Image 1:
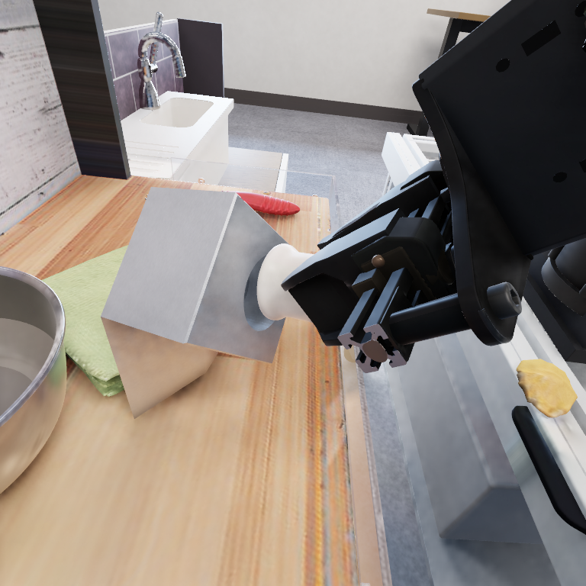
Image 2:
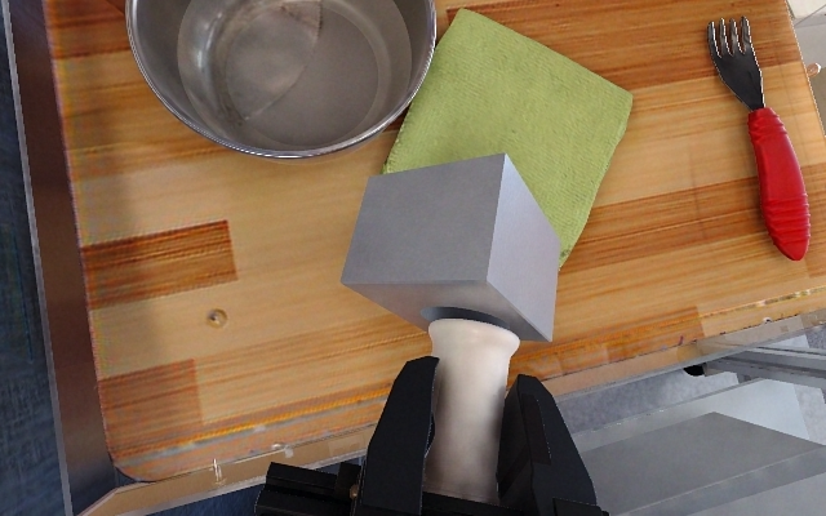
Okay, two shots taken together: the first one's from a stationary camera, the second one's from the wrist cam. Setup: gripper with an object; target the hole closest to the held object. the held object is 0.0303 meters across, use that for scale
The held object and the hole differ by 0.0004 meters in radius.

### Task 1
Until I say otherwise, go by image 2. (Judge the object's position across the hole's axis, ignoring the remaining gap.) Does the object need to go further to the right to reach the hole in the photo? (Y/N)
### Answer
N
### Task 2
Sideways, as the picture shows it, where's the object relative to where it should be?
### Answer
Too far right
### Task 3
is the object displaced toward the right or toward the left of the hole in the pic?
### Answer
toward the right
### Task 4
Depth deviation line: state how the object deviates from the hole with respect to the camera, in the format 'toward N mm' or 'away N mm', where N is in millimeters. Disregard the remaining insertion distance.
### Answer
toward 4 mm
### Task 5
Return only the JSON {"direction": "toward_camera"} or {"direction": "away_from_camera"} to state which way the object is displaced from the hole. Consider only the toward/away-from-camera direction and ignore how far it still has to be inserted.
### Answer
{"direction": "toward_camera"}
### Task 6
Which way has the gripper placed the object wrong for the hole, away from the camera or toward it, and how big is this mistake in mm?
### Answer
Toward the camera, 4 mm.
